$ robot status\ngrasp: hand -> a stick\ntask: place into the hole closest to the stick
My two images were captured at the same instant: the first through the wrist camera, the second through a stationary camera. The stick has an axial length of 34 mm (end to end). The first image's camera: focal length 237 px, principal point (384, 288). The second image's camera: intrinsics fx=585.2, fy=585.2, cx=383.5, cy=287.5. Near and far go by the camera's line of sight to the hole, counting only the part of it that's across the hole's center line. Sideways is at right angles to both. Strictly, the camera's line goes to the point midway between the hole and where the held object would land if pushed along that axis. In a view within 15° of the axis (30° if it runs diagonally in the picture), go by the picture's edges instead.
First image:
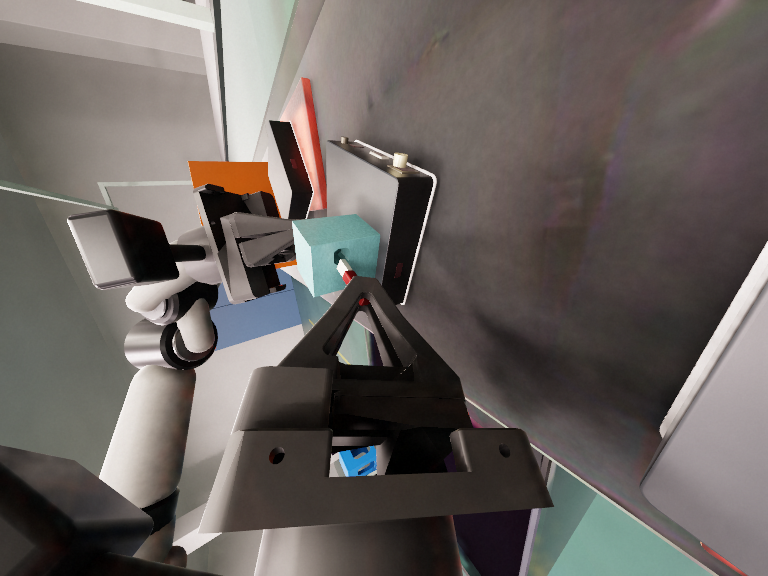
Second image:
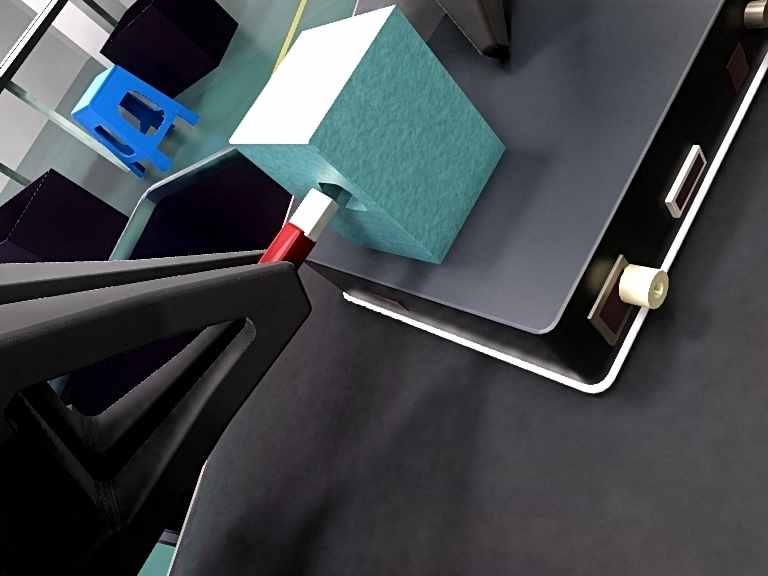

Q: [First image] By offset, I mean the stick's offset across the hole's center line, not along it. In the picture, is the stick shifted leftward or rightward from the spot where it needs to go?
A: It's shifted leftward.
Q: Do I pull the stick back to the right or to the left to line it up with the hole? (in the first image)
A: right
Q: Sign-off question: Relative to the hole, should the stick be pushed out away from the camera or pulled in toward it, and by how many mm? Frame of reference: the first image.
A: In toward the camera, 2.9 mm
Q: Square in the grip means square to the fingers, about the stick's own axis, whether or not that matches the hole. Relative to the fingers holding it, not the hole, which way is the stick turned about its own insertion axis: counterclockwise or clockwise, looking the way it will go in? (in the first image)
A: Clockwise
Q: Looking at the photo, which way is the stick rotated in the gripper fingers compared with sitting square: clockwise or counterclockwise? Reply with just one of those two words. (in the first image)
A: clockwise
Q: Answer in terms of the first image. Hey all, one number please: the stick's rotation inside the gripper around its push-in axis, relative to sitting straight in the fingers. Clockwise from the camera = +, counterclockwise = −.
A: 14°
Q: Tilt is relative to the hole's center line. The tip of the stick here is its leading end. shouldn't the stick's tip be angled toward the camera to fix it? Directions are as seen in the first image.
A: no
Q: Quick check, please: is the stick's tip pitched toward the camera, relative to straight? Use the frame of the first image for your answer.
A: Yes
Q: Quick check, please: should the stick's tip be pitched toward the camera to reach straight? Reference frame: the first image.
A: No
